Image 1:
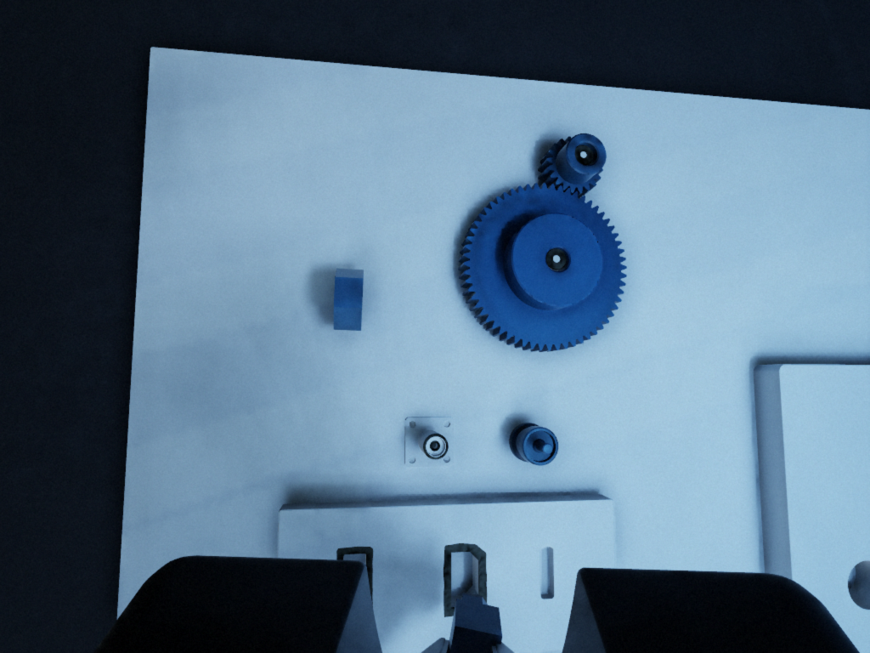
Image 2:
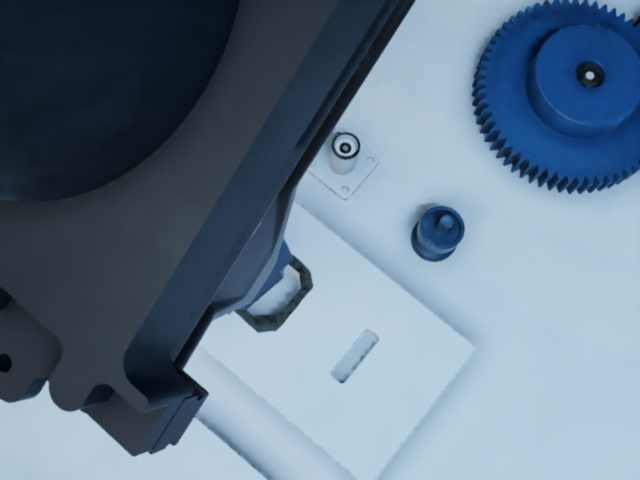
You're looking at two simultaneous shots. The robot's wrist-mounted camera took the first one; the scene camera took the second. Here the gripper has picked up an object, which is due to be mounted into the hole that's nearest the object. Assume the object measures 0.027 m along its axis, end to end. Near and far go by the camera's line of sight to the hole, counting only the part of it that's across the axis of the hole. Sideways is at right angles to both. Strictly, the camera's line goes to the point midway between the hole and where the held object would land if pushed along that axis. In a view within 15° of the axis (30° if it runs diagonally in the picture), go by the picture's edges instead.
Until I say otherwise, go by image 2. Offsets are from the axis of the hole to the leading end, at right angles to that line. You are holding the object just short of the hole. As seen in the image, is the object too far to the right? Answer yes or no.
No
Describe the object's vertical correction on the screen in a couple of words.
Move it up
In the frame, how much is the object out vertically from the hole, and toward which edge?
1.7 mm, toward the bottom edge
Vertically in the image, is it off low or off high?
Low
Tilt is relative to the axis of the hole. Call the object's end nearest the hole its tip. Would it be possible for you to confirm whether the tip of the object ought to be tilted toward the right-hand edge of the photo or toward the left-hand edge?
It ought to be tilted toward the left-hand edge.
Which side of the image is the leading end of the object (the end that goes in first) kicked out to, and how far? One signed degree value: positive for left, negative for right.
-11°
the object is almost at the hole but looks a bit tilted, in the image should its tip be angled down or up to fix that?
its tip should be angled up.
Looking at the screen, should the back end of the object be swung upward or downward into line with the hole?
downward
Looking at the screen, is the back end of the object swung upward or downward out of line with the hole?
upward
